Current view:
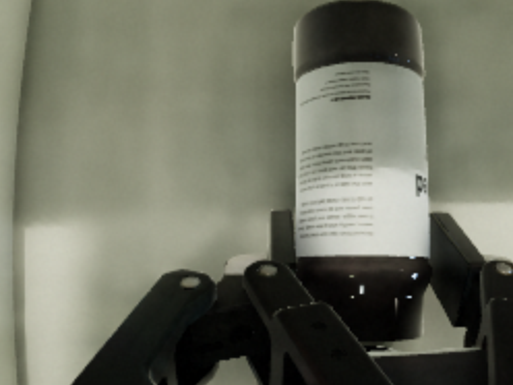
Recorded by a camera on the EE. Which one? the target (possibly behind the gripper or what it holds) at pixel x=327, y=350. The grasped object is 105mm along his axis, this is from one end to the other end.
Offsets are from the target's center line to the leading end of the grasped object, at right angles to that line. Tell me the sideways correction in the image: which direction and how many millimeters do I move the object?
Left, 11 mm
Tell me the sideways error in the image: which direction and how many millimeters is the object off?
Right, 11 mm
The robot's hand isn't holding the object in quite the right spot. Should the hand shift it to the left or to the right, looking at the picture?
It should shift it to the left.
